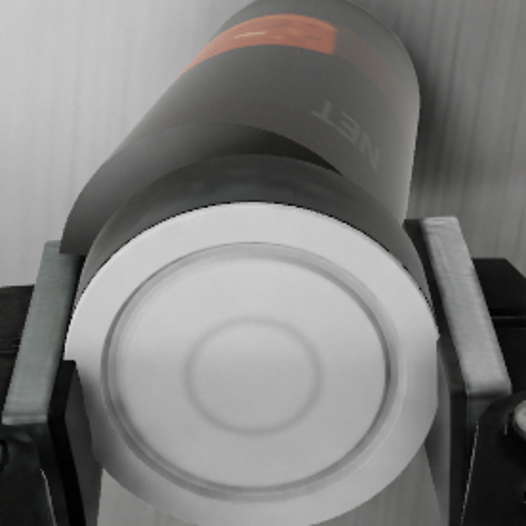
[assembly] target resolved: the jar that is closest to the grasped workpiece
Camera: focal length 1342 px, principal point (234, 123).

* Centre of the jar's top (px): (222, 288)
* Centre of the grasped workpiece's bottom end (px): (253, 316)
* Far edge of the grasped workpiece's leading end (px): (196, 455)
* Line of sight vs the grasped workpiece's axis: 30 degrees
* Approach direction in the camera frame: [0.16, -0.27, 0.95]
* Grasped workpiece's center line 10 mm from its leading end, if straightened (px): (239, 354)
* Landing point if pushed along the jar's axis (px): (257, 303)
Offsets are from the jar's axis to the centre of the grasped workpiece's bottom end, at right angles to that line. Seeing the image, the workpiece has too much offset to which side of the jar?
The right
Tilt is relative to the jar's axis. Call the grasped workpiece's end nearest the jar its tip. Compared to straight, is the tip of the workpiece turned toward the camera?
Yes
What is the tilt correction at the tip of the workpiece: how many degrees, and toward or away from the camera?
3° away from the camera
